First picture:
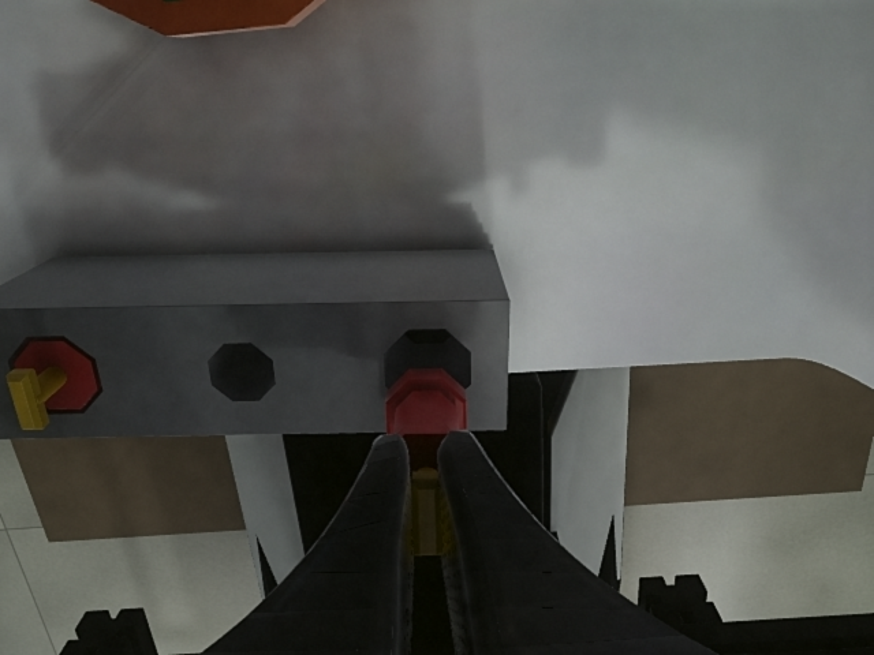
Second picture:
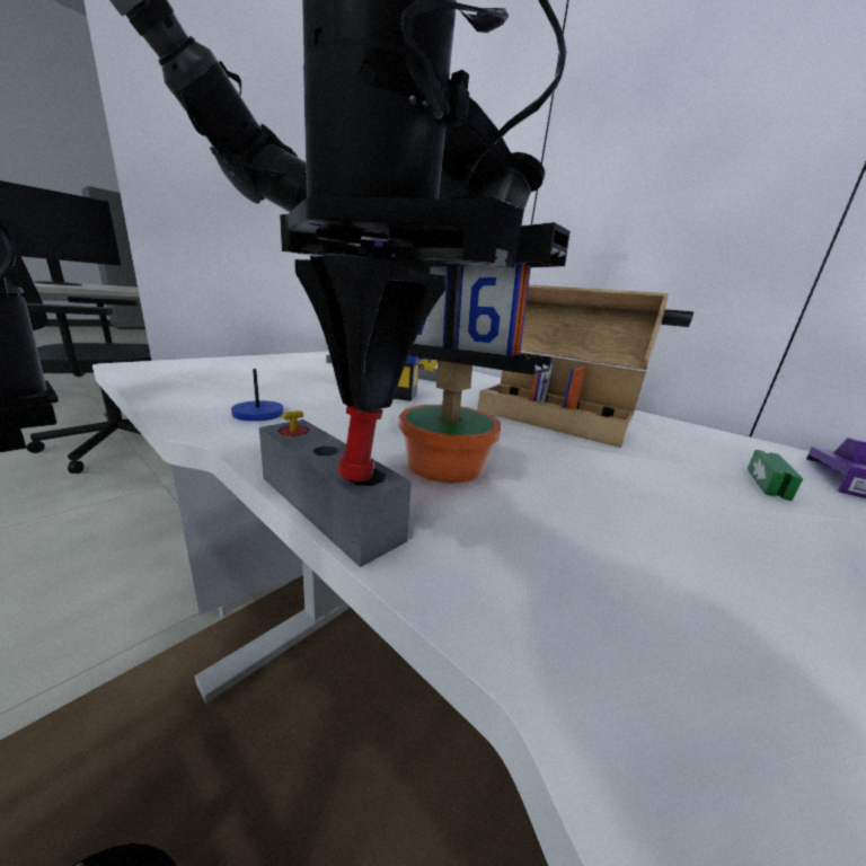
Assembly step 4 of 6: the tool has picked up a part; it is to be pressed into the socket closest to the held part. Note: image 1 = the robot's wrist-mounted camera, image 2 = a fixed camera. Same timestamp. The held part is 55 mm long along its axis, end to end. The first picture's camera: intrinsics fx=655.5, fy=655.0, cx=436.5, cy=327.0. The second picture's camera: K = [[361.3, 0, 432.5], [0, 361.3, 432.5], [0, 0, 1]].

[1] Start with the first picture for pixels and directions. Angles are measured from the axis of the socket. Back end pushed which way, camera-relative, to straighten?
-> Away from the camera.

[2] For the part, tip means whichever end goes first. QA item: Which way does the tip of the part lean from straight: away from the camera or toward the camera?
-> The tip leans 8° away from the camera.

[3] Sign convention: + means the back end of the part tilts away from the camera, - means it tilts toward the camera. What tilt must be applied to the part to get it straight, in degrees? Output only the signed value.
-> +8

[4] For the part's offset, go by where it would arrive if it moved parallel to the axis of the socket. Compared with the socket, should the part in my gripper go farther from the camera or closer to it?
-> It should go closer to the camera.

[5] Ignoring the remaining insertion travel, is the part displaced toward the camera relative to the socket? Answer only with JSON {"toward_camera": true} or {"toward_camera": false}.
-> {"toward_camera": false}

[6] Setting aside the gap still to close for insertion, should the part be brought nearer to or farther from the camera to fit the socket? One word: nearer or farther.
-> nearer
